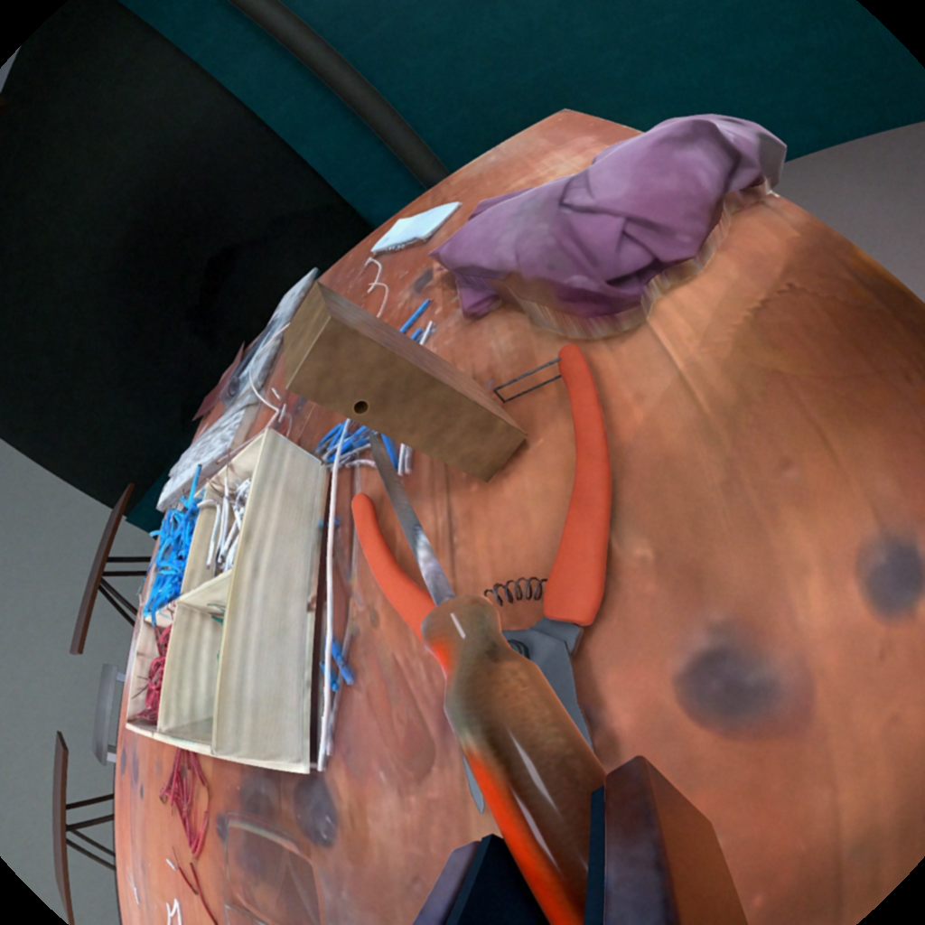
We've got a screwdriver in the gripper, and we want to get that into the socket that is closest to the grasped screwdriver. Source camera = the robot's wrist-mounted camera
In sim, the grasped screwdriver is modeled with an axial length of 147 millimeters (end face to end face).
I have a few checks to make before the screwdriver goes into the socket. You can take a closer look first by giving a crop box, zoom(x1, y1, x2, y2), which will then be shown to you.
zoom(280, 370, 450, 540)
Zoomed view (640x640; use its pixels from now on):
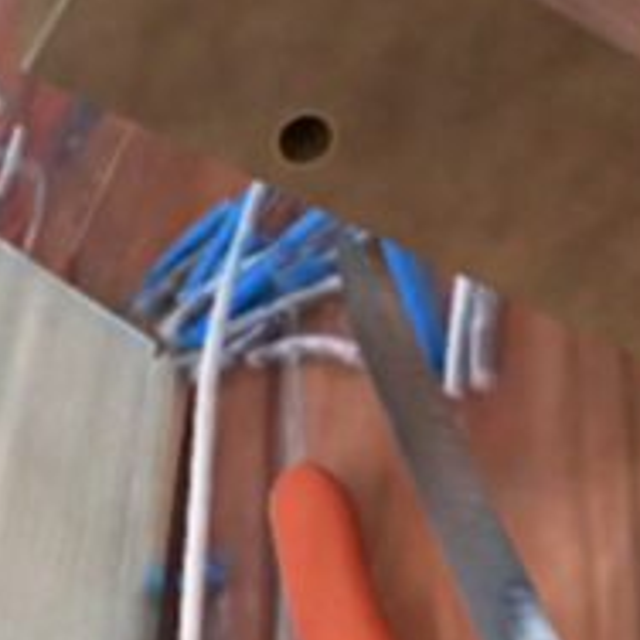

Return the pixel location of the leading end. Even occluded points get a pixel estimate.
[349, 250]

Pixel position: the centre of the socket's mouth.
[305, 139]

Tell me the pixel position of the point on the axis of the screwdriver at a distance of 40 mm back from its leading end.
[496, 579]

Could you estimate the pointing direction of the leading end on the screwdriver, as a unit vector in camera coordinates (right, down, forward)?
[-0.39, -0.55, 0.74]

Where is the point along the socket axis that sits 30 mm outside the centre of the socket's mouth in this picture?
[377, 317]

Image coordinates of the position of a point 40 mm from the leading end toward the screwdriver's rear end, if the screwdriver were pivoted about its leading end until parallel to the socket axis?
[491, 588]

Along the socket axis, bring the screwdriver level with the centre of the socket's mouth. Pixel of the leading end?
[299, 125]

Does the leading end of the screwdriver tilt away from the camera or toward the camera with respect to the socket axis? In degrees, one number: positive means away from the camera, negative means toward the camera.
1

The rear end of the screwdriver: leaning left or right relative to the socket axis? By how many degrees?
right, 1°

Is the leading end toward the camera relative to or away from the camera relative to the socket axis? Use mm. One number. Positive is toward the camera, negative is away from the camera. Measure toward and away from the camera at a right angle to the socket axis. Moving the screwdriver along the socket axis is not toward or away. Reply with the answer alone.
1.7

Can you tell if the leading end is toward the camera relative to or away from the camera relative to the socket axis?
toward

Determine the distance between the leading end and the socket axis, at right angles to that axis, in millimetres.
1.7 mm
